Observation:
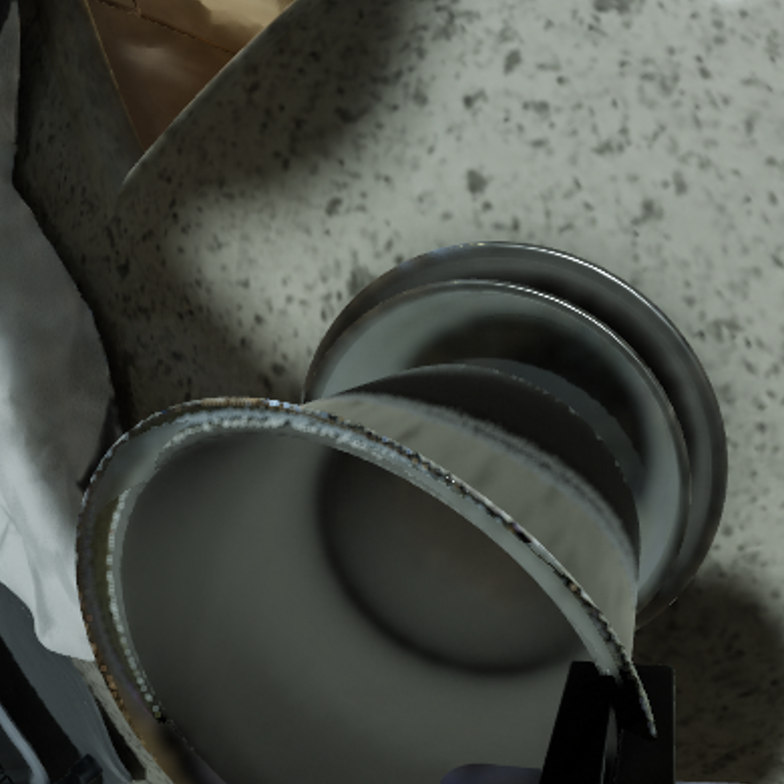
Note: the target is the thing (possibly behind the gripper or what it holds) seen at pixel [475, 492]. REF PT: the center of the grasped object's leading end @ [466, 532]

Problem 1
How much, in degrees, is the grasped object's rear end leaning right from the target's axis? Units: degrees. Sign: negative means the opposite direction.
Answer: -1
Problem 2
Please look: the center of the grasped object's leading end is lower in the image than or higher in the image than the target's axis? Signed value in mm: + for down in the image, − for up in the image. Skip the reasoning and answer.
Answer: 9
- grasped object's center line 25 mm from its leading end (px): [432, 575]
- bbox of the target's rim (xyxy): [302, 289, 681, 656]
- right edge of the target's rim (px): [681, 505]
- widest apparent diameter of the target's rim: 393 px
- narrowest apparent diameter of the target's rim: 350 px
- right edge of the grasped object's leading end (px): [637, 547]
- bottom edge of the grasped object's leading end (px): [471, 666]
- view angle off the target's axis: 27°
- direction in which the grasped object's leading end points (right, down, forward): [0.23, -0.10, 0.97]
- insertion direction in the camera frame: [0.21, -0.11, 0.97]
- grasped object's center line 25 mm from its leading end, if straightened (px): [434, 576]
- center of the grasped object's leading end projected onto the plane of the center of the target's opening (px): [473, 522]
